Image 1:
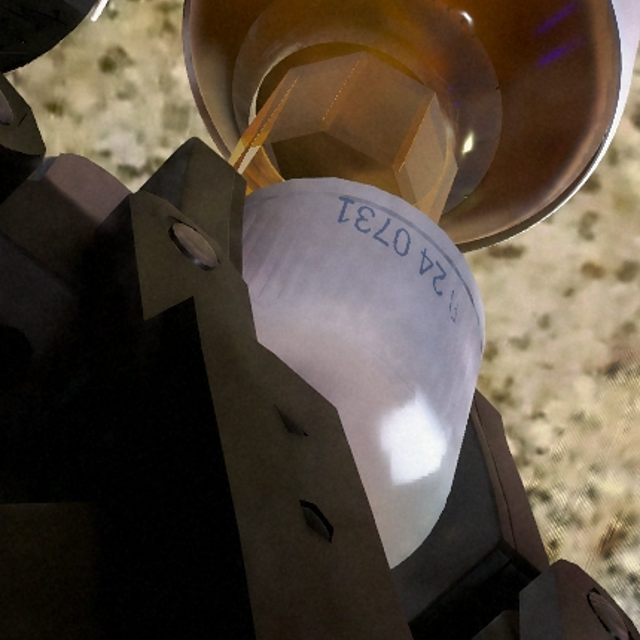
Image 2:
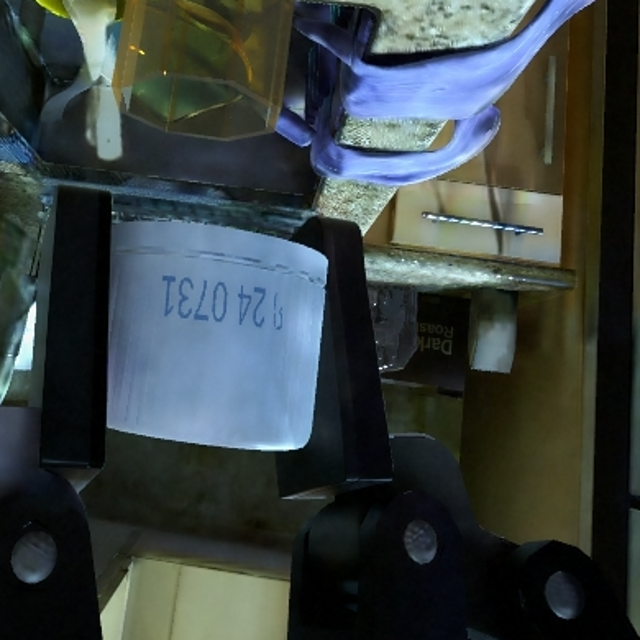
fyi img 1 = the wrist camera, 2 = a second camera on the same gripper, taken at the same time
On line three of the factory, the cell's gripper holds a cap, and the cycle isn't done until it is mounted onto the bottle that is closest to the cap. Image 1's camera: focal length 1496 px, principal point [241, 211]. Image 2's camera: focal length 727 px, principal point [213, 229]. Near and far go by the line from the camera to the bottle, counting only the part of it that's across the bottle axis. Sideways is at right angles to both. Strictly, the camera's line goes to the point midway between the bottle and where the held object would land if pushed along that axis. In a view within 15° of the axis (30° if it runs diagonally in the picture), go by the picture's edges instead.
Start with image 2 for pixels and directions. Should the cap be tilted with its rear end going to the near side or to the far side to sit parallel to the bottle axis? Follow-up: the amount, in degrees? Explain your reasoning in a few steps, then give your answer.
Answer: If it were straight, the cap would be seen about 79° from end-on
It's seen about 80° from end-on
Its rear end leans 80 - 79 = 1° to the far side, so its leading end points to the near side
Answer: 1 degree to the near side
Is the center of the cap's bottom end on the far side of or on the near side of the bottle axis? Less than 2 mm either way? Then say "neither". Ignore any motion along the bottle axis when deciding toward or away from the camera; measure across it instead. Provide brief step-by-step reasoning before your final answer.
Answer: Image 2: leading end at [215, 247], bottle at [196, 110]
Image 1: leading end at [331, 317], bottle at [315, 225]
Let g be the gap along the axis, d the offset away from image 2's camera, and s the offset to the right in image 2
s ≈ 5.6 mm
In image 2 it looks 17.8 mm out along the axis: 0.93 g + 0.36 d - 0.01 s = 17.8
In image 1 it looks 7.2 mm out along the axis: 0.48 g + 0.88 d + 0.05 s = 7.2
Solving: g = 20.5 mm, d = -3.3 mm
Answer: near side
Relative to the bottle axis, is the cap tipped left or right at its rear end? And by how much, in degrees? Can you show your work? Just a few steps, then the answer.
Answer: Leading end at [215, 247]
20 mm back along its center line: [196, 396]
If it were straight, that would be at [194, 396]
The difference has a component of 1.8 px right
At about 7.64 px/mm, that's 1.8 / 7.64 = 0.2 mm
Its rear end leans asin(0.2 / 20) = 1° that way, so its leading end points left
Answer: 1 degree right
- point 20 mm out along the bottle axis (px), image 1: [270, 308]
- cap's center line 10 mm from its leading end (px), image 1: [308, 369]
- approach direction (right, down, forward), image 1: [0.27, -0.41, 0.87]
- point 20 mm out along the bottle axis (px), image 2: [175, 243]
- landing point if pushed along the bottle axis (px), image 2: [235, 108]
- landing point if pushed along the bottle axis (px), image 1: [371, 230]
